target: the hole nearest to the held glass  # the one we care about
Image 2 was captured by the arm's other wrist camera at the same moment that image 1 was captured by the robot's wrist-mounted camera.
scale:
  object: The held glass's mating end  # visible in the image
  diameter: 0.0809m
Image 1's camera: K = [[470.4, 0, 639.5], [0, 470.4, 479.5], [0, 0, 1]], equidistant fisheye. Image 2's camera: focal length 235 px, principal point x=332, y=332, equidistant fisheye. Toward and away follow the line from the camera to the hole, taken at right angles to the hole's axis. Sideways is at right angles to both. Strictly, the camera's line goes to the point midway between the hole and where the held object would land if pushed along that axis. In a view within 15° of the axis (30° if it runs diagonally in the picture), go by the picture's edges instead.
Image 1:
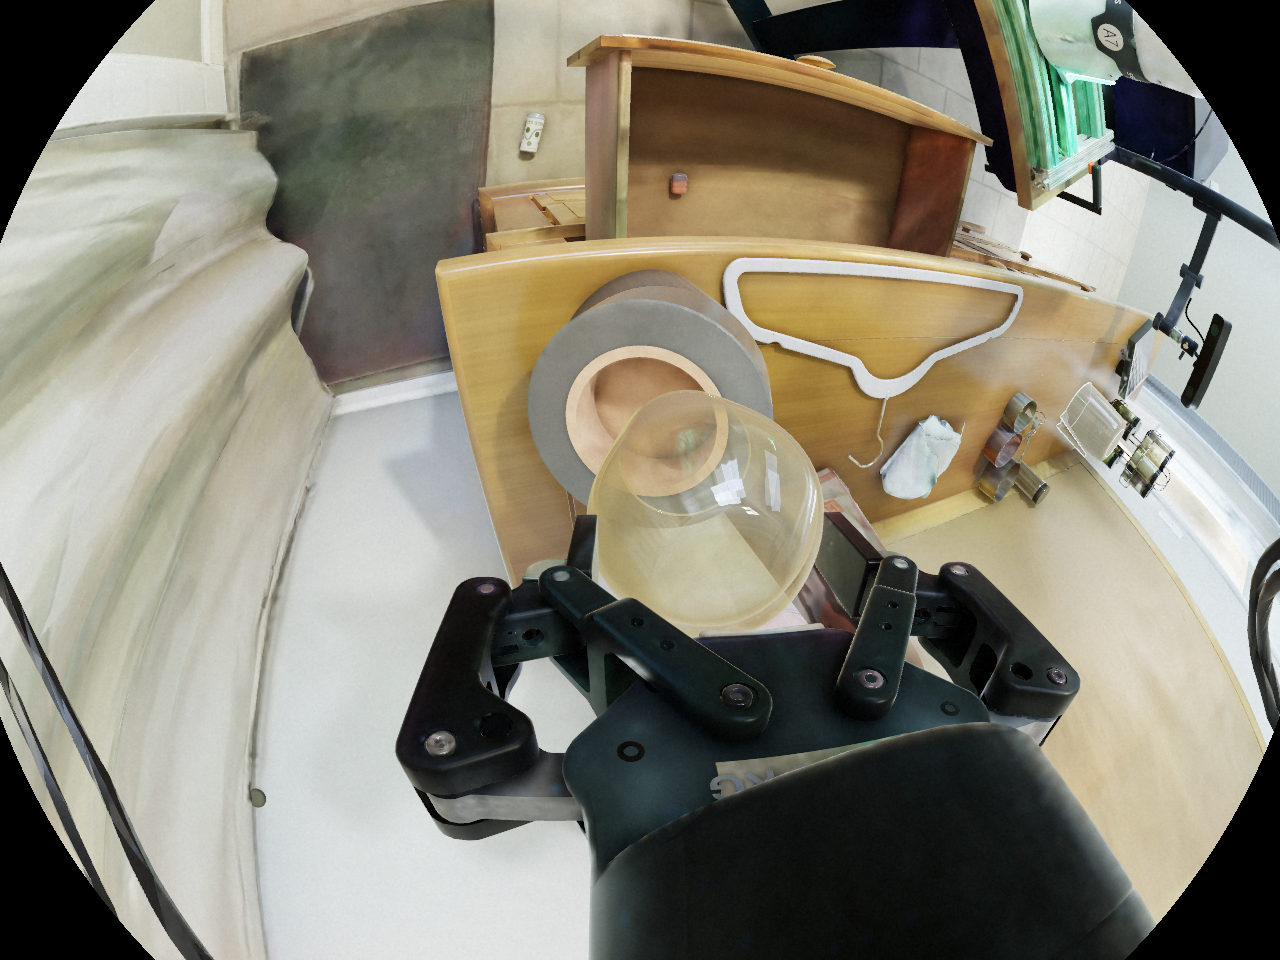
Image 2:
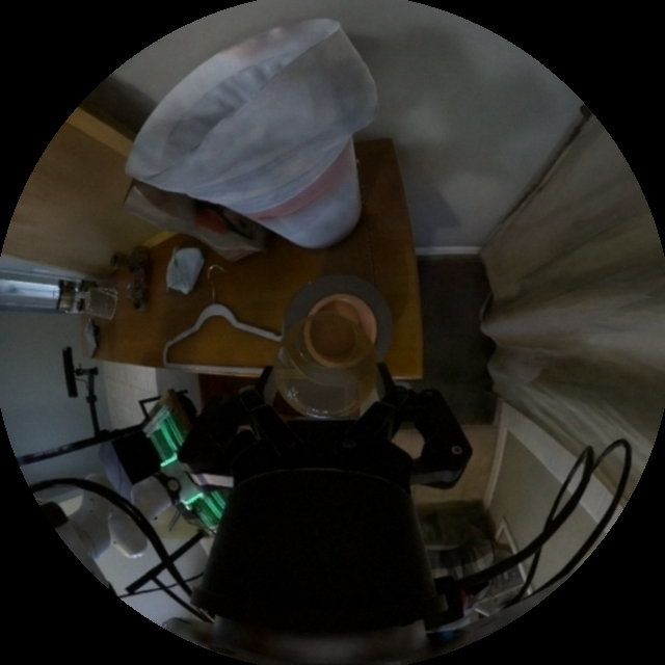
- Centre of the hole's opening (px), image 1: x=644, y=426
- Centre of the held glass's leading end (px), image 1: x=685, y=455
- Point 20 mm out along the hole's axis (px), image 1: x=637, y=441
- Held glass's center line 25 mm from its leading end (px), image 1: x=691, y=474
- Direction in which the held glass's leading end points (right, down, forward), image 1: [-0.03, -0.40, 0.92]
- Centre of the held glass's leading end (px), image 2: x=326, y=340
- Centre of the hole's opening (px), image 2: x=341, y=332
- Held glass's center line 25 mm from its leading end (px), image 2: x=326, y=348
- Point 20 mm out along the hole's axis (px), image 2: x=346, y=334
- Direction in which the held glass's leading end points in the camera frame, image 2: [-0.01, -0.30, 0.95]
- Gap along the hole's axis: 34.7 mm
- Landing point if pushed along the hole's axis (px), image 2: x=320, y=336
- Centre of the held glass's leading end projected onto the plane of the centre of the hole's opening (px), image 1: x=692, y=427
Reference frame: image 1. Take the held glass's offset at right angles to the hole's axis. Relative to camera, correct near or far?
Far
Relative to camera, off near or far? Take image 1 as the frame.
Near
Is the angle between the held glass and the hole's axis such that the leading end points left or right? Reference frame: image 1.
Left
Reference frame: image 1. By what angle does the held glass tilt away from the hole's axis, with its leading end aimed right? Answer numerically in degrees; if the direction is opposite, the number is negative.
-11
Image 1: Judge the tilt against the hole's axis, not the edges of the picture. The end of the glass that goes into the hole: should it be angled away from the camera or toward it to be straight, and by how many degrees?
Toward the camera, 12°
